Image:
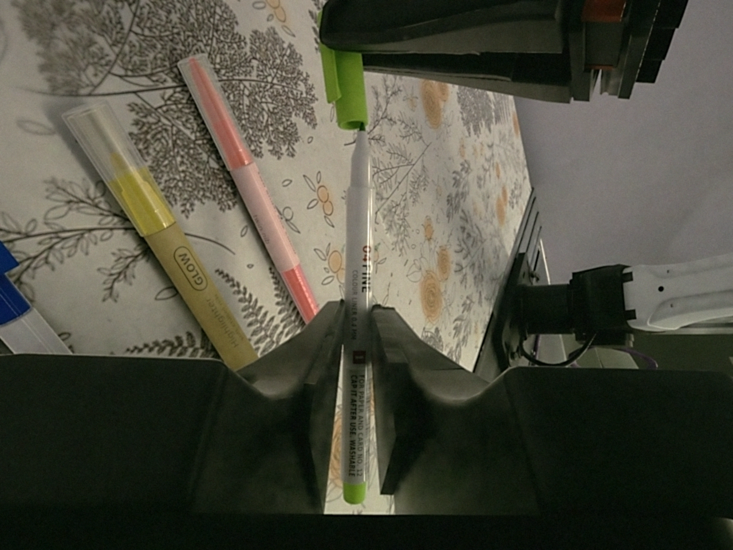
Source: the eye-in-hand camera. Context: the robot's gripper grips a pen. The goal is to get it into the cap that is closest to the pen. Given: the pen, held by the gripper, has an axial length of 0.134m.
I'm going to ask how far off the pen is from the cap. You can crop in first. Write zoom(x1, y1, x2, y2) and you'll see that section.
zoom(300, 100, 420, 220)
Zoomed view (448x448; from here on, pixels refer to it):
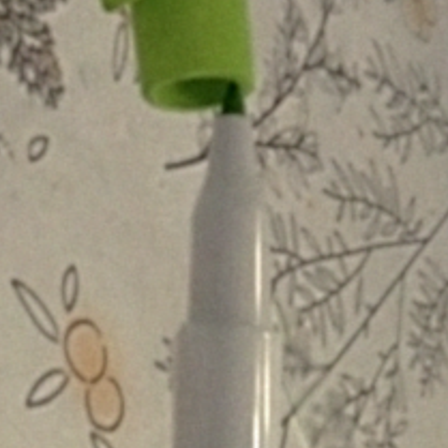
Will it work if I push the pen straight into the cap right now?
Not yet. Tilt the pen's back end 8 deg to the right, pivoting on its leading end. Move the pen 3.4 mm to the left and 3.1 mm away from the viewer. Then guide it straight in.
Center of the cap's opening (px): (198, 92)
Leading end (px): (234, 82)
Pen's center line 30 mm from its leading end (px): (226, 402)
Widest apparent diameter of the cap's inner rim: 87 px
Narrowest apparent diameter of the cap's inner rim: 29 px
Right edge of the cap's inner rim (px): (242, 87)
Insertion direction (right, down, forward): [-0.11, -0.99, -0.02]
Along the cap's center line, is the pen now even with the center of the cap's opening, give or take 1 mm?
Yes
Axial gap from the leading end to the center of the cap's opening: 0.5 mm
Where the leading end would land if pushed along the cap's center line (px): (233, 76)
